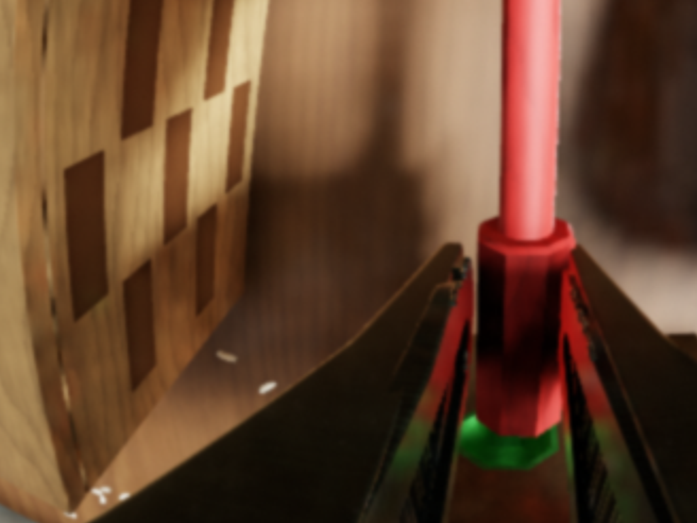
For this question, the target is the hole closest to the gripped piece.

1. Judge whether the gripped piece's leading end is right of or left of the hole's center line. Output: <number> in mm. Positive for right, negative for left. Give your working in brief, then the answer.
Leading end at (517, 413), hole at (505, 435)
Gap along the axis ≈ 7.2 mm
Pushed straight in, it lands at (515, 442)
Its miss has a component of 10.0 px right
Scale that way ≈ 5.68 px/mm
Offset = 10.0 / 5.68 = 1.8 mm
Answer: 1.8
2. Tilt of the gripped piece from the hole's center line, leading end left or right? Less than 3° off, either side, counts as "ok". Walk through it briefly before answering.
Leading end at (517, 413)
50 mm back along its center line: (528, 138)
If it were straight, that would be at (534, 136)
The difference has a component of 5.3 px left
At about 7.08 px/mm, that's 5.3 / 7.08 = 0.7 mm
Its back end leans asin(0.7 / 50) = 1° that way, so its leading end points right
Answer: ok
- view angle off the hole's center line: 48°
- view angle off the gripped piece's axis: 49°
